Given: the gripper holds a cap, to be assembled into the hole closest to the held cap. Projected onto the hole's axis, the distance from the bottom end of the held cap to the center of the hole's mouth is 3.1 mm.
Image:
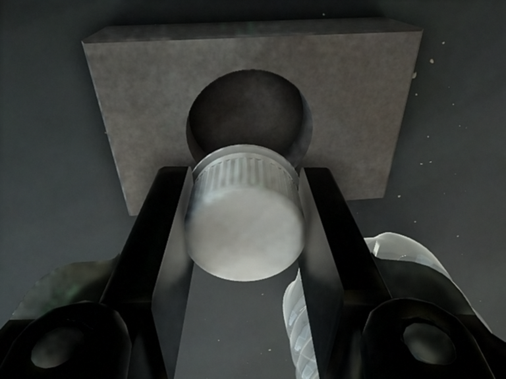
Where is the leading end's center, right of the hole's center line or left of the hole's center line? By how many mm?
Left, 3.7 mm
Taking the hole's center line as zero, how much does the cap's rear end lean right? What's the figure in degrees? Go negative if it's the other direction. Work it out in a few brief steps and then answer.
Leading end at (244, 194)
10 mm back along its center line: (244, 220)
If it were straight, that would be at (248, 220)
The difference has a component of 3.3 px left
At about 4.62 px/mm, that's 3.3 / 4.62 = 0.7 mm
Its rear end leans asin(0.7 / 10) = 4° that way, so its leading end points right
=> -4
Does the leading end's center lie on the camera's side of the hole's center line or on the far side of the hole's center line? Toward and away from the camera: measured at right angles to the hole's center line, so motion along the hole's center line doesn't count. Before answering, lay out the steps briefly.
Leading end at (244, 194), hole at (250, 134)
Gap along the axis ≈ 3.1 mm
Pushed straight in, it lands at (243, 187)
Its miss has a component of 51.5 px away from the camera
Scale that way ≈ 3.7 px/mm
Offset = 51.5 / 3.7 = 13.9 mm
=> Far side
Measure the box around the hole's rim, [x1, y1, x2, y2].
[186, 69, 312, 187]
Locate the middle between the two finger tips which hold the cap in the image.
(244, 200)
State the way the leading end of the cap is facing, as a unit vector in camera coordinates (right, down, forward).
[-0.02, -0.55, 0.83]
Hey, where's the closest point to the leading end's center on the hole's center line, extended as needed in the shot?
(251, 140)
